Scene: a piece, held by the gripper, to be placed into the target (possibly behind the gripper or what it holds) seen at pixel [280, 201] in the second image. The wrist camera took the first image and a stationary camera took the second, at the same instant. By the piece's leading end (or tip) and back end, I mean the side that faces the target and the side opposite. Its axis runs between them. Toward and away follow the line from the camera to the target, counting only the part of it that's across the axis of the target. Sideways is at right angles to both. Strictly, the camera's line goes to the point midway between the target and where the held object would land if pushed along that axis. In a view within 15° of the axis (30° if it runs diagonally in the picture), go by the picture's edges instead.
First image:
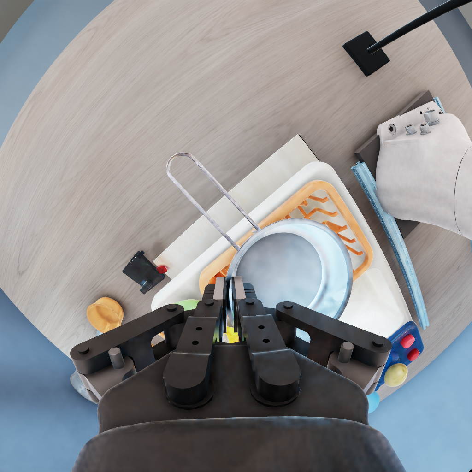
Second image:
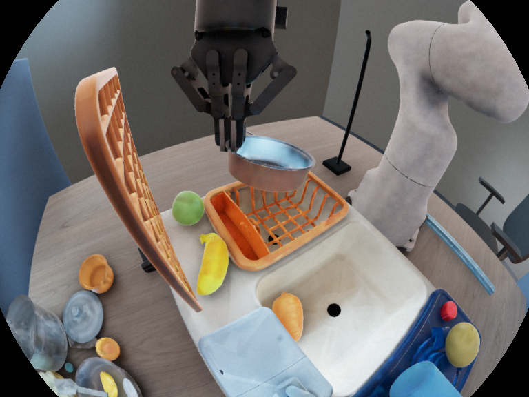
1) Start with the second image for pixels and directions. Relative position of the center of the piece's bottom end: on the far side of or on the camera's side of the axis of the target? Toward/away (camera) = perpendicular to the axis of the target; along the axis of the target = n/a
far side

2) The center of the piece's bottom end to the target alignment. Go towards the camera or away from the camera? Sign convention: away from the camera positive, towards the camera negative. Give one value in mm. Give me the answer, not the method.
-13.3

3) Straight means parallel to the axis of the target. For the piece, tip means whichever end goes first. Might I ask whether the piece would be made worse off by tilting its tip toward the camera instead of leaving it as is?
Yes

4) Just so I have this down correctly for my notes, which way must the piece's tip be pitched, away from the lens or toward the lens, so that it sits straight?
Away

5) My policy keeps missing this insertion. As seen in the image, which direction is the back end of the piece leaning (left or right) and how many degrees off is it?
Right, 7 degrees

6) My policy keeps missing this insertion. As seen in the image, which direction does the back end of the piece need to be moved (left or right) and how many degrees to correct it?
Left, 7 degrees
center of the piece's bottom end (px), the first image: (281, 278)
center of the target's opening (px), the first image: (294, 274)
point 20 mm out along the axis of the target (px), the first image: (300, 285)
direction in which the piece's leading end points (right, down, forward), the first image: [-0.16, -0.10, 0.98]
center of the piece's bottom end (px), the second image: (265, 173)
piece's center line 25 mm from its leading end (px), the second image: (270, 152)
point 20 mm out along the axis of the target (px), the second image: (282, 189)
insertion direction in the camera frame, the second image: [-0.06, 0.72, 0.69]
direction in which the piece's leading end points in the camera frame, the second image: [-0.20, 0.83, 0.52]
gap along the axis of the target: 29.2 mm
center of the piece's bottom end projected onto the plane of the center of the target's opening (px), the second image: (264, 192)
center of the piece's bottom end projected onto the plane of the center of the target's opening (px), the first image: (274, 263)
